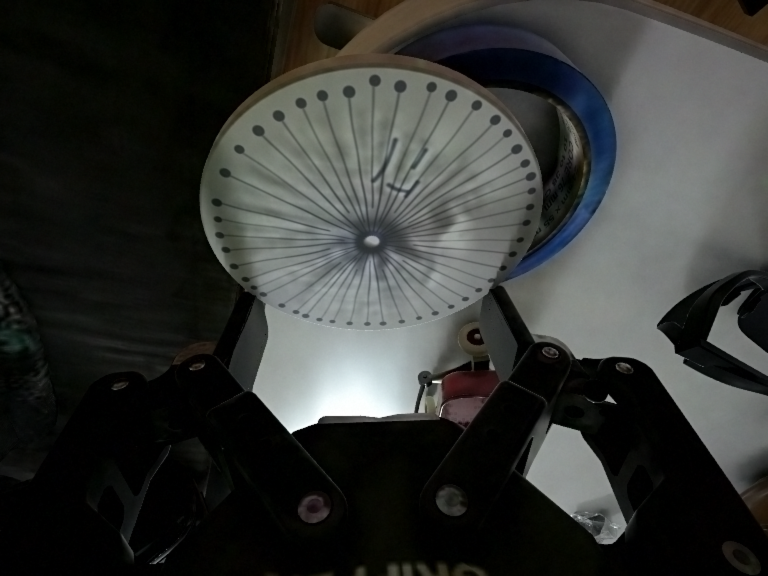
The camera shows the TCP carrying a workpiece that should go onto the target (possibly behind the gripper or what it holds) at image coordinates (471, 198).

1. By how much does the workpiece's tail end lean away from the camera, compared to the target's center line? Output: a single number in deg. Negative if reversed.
4
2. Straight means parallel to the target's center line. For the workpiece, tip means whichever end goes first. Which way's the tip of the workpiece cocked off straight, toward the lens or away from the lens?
Toward
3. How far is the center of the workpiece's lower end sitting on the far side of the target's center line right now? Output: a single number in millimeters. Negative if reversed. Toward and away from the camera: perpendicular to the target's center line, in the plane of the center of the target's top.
-7.8
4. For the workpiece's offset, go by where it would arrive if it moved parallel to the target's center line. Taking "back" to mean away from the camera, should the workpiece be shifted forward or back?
back
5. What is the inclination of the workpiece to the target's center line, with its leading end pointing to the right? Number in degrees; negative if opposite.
0
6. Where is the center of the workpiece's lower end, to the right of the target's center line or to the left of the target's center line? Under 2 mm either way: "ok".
left
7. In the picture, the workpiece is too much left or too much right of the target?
Too much left
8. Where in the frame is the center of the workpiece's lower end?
(373, 222)
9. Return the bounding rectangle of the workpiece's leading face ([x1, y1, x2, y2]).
[205, 50, 536, 316]
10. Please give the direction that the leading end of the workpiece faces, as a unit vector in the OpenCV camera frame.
[-0.04, -0.76, 0.64]
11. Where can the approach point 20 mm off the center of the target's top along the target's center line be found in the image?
(482, 234)
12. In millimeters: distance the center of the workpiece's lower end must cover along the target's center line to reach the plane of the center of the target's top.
13.3 mm
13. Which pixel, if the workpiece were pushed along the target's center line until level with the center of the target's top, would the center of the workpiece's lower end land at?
(372, 199)
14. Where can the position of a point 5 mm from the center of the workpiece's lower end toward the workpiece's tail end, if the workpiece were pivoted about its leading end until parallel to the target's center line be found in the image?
(374, 232)
